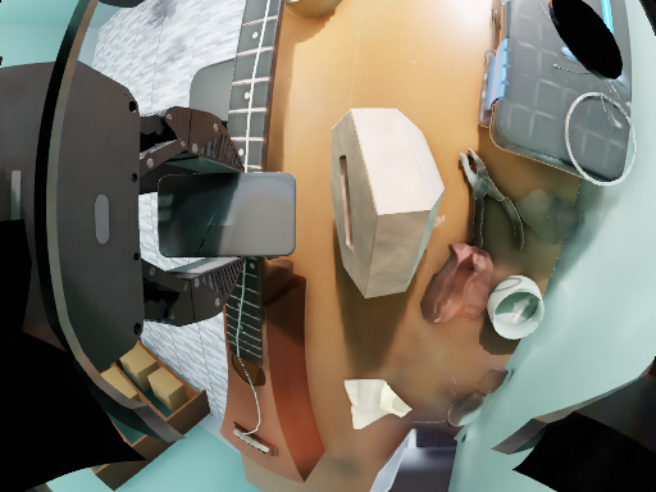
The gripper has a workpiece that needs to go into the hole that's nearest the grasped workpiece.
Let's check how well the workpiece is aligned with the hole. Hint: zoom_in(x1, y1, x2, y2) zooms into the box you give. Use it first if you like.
zoom_in(80, 20, 420, 360)
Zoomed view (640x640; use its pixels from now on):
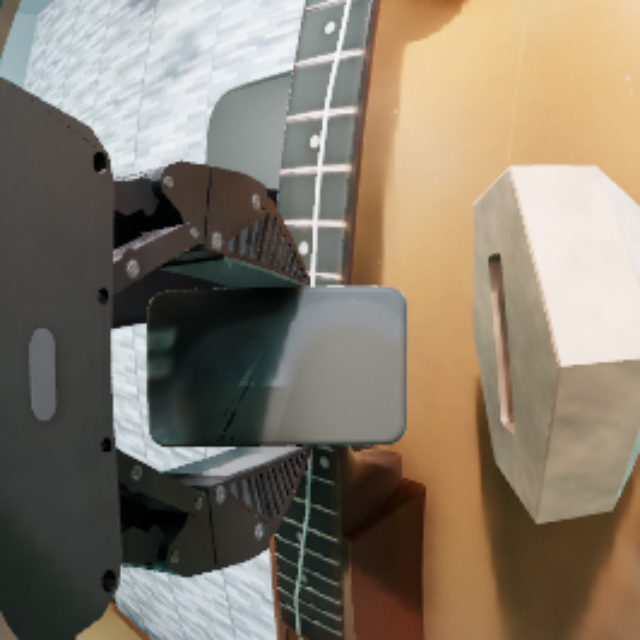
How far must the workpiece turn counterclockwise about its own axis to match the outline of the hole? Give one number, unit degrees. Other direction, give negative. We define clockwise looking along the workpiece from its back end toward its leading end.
-7.0
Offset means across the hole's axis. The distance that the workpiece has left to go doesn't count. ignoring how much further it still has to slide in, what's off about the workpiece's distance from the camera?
it's too far
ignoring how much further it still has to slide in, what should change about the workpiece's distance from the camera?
make it closer
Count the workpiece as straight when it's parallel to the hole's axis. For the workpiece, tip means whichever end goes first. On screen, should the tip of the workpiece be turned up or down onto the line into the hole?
up
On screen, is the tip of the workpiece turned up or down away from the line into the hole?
down
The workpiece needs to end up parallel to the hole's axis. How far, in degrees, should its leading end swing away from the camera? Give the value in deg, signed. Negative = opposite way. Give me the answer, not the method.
-4.1
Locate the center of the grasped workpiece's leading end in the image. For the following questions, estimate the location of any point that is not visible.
(405, 365)
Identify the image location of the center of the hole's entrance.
(501, 343)
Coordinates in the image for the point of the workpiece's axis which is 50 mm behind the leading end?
(280, 366)
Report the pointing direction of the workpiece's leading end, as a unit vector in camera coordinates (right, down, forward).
[0.98, -0.01, 0.21]
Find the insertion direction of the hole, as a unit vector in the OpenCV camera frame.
[0.98, -0.12, 0.13]
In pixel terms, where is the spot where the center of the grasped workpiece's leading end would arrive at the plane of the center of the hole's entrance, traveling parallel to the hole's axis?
(493, 355)
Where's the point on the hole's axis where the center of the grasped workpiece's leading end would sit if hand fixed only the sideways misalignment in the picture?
(405, 353)
